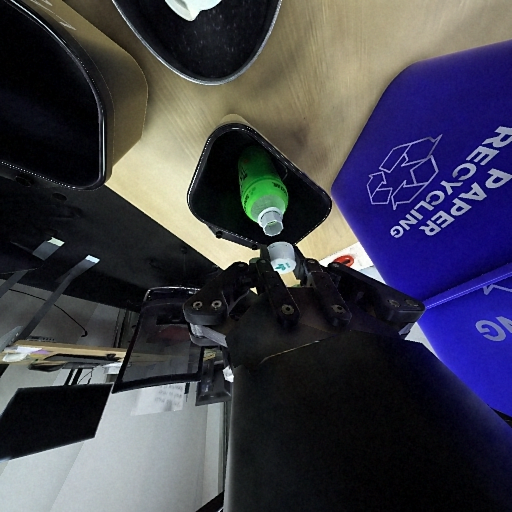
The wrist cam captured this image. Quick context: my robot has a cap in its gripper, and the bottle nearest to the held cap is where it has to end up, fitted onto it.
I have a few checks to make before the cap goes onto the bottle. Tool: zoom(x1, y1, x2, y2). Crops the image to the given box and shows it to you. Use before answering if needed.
zoom(220, 210, 320, 310)
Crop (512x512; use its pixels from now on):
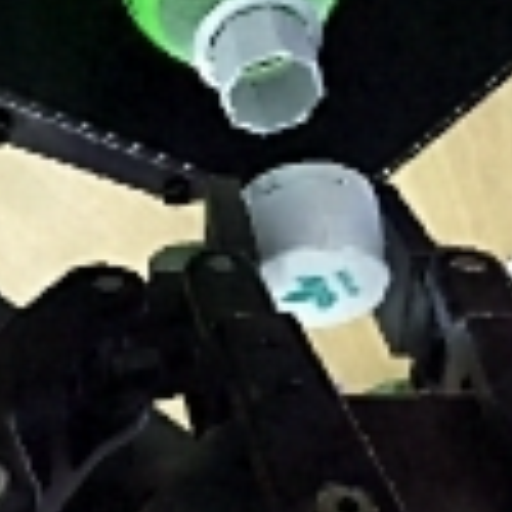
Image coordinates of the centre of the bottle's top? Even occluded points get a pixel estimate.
(272, 94)
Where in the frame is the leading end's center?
(303, 208)
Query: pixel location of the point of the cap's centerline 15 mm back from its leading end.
(311, 267)
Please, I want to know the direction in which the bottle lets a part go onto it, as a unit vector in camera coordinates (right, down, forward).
[-0.12, -0.76, 0.64]
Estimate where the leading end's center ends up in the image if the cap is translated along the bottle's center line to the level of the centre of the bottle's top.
(274, 111)
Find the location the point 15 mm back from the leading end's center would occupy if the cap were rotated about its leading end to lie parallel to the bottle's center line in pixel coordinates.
(319, 264)
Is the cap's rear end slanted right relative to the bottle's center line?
no
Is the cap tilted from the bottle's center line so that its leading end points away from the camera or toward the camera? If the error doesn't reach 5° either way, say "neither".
neither
